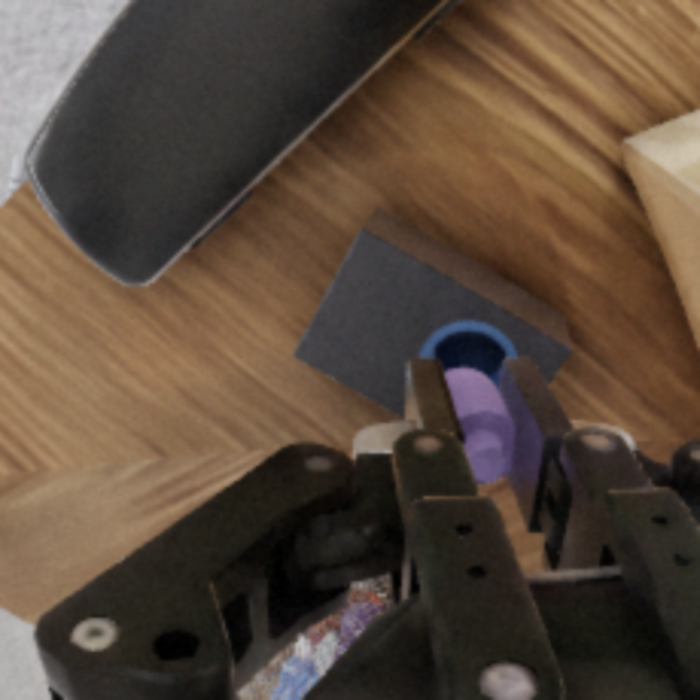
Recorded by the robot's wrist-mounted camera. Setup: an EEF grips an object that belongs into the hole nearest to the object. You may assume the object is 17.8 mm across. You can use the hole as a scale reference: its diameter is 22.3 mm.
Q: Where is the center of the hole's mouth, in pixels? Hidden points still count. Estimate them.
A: [468, 369]
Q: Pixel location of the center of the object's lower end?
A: [461, 399]
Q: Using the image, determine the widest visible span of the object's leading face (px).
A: 71
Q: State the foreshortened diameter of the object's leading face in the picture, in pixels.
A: 64
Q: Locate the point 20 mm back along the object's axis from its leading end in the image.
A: [475, 436]
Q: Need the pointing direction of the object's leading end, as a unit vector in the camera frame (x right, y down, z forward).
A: [0.06, -0.36, 0.93]
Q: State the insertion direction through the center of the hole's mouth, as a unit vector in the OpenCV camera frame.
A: [0.25, -0.37, 0.89]
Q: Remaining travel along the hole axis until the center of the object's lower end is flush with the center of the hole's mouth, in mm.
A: 27 mm
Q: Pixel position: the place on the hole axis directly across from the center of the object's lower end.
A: [464, 412]
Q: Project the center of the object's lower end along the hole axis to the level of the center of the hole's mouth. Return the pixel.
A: [466, 358]
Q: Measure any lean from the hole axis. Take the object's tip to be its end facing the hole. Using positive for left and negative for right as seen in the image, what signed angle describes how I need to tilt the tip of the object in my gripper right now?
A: -12°
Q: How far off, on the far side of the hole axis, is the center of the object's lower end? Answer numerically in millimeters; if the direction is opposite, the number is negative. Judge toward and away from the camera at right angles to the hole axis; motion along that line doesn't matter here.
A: -3
